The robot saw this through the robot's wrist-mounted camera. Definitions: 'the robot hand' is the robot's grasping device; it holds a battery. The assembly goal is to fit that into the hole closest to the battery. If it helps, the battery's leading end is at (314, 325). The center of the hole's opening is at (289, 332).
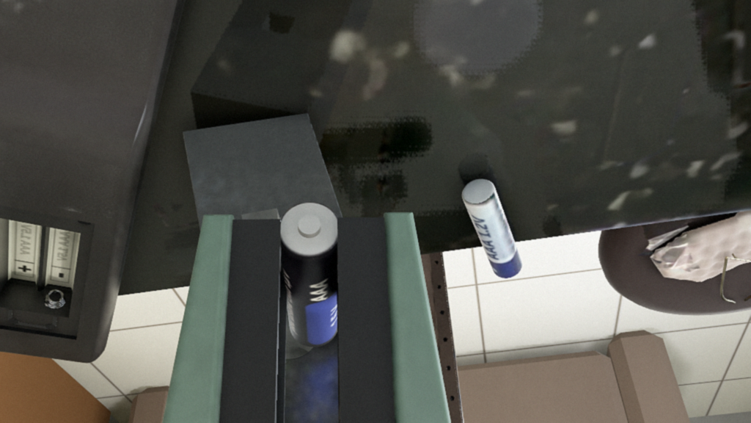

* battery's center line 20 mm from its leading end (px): (312, 286)
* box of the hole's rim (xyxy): [260, 308, 318, 358]
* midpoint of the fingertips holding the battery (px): (310, 260)
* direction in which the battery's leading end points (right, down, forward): [-0.06, 0.49, 0.87]
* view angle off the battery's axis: 21°
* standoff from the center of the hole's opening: 3.0 mm
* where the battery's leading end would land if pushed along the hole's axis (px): (314, 332)

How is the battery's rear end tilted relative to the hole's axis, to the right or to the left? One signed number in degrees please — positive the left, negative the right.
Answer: 1

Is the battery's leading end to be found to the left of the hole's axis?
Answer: no

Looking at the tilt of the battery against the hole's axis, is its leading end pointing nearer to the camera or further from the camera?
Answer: further

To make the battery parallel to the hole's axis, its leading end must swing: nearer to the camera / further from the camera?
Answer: nearer
